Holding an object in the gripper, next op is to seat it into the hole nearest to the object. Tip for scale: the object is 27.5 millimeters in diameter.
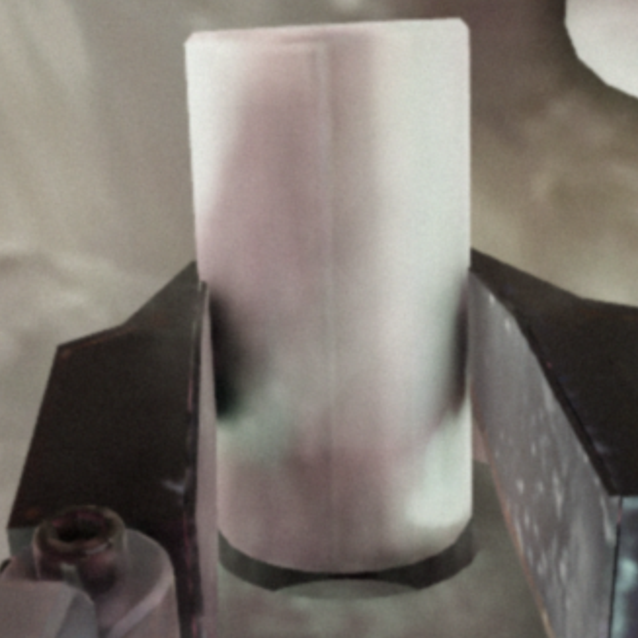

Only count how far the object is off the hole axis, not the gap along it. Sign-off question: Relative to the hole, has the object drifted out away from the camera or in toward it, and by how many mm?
Out away from the camera, 1.5 mm

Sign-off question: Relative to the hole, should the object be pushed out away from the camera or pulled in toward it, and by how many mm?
In toward the camera, 1.5 mm
